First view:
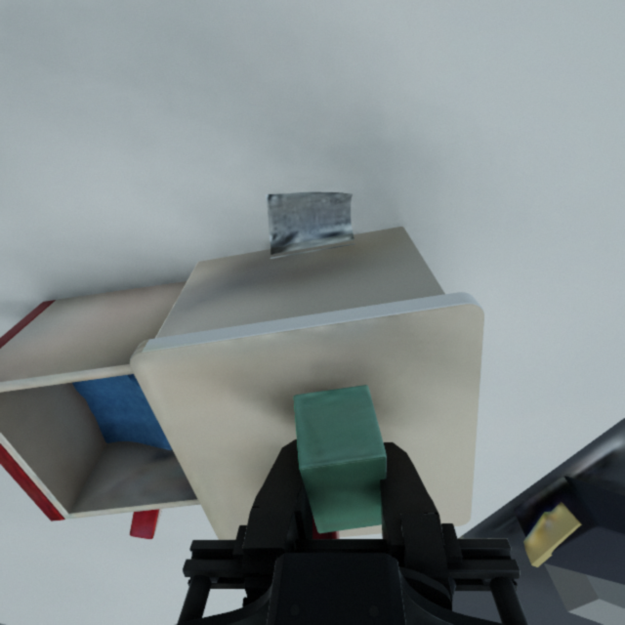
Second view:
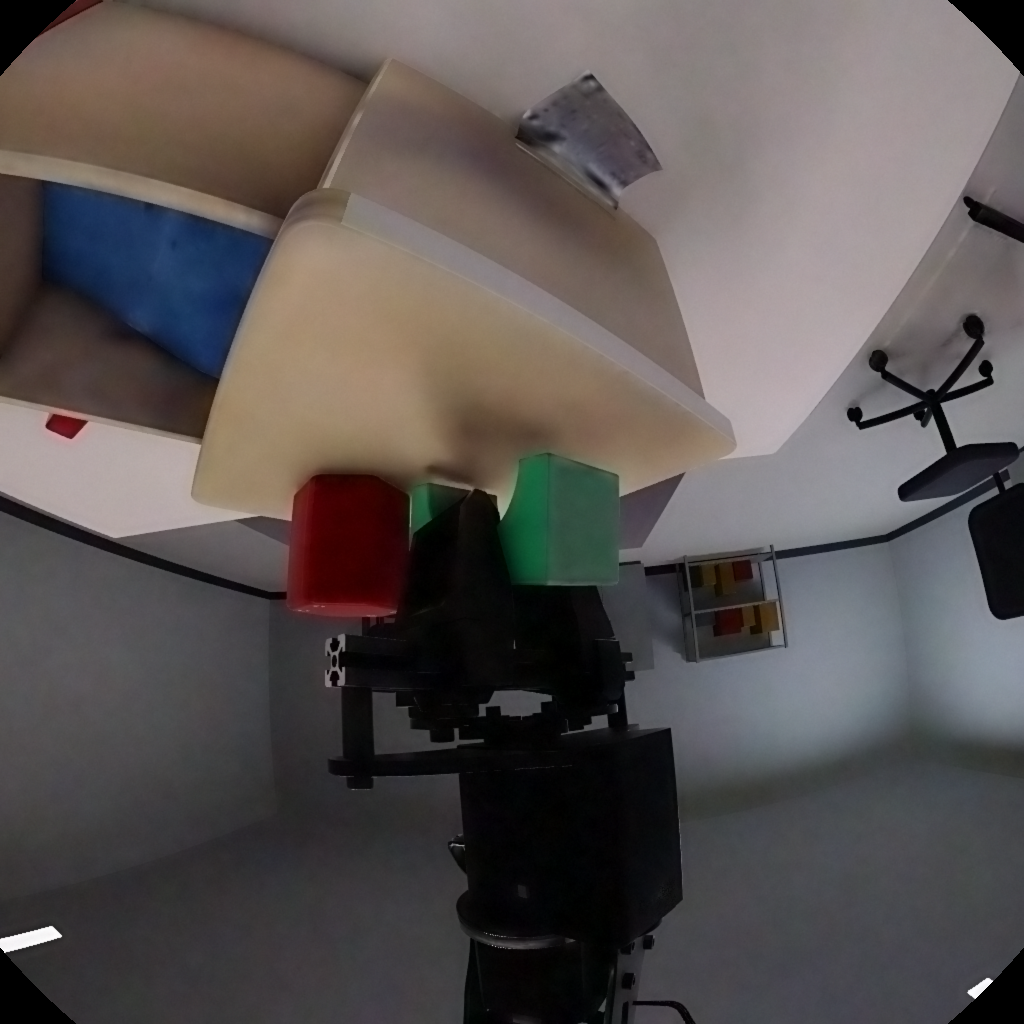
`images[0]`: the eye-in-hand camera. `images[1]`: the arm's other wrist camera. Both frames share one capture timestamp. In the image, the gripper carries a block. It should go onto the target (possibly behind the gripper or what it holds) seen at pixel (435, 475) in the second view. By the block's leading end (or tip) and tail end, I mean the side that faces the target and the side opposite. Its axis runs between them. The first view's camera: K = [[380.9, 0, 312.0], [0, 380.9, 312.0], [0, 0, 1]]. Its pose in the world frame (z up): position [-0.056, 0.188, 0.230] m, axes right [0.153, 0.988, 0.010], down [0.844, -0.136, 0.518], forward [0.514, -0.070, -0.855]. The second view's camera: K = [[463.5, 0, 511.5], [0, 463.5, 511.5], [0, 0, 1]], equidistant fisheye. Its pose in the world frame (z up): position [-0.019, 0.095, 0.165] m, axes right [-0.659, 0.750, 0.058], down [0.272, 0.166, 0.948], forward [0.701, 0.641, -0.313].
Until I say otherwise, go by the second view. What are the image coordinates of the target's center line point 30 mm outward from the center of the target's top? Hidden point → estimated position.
(436, 564)

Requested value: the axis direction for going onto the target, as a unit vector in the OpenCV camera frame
[-0.06, -0.95, 0.31]

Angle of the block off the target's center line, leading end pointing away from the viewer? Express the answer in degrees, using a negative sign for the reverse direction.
-10

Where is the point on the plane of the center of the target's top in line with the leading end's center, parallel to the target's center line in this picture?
(505, 451)

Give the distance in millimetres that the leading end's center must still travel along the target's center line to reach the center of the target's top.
9 mm

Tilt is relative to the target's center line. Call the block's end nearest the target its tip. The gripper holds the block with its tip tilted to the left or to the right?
The tip is tilted to the right.

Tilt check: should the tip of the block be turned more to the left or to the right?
left

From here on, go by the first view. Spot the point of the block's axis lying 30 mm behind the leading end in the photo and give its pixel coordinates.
(346, 499)

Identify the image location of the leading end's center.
(335, 429)

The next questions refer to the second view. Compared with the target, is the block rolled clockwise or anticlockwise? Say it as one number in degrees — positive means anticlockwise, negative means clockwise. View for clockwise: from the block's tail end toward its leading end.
-2

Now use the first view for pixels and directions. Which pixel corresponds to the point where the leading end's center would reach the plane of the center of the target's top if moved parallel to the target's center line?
(334, 413)

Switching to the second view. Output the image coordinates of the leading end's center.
(507, 479)

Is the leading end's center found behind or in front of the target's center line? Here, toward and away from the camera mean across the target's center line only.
In front

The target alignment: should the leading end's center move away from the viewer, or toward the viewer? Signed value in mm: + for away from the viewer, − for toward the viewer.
17

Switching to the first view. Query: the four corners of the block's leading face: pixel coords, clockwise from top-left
(292, 393), (367, 382), (370, 458), (310, 466)

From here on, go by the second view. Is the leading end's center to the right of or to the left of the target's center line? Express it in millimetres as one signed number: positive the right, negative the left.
22

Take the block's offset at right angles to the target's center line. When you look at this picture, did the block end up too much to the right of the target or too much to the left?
right

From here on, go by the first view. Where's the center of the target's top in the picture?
(326, 454)

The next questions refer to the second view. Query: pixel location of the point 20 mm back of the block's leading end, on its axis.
(505, 548)
